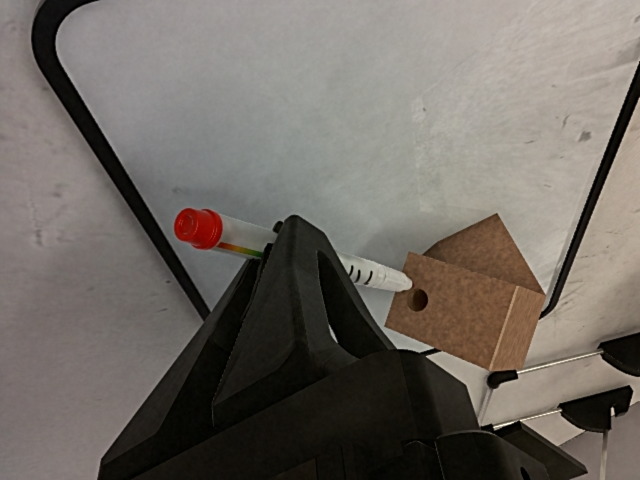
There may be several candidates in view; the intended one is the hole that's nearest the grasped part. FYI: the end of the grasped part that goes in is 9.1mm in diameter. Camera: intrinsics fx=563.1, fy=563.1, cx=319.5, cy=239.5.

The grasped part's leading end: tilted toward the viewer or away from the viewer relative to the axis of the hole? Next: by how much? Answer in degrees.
Away, 1°
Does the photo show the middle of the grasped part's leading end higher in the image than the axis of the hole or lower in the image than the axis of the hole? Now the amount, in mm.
Higher, 6 mm
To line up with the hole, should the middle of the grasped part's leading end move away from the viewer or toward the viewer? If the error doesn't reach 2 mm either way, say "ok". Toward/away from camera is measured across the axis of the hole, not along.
Toward
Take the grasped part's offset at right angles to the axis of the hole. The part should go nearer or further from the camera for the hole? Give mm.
Nearer, 3 mm.
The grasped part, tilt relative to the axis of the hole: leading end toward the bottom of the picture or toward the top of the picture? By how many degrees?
Down, 1°
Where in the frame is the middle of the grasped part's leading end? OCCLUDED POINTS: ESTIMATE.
[413, 285]
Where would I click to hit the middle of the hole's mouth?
[417, 300]
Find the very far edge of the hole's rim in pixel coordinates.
[406, 297]
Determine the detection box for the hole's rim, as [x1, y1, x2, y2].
[406, 288, 428, 311]
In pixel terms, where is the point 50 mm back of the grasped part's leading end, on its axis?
[354, 269]
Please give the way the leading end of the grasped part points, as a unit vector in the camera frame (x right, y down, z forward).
[0.54, 0.18, 0.82]
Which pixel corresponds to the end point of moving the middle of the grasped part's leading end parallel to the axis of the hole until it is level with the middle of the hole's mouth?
[414, 285]
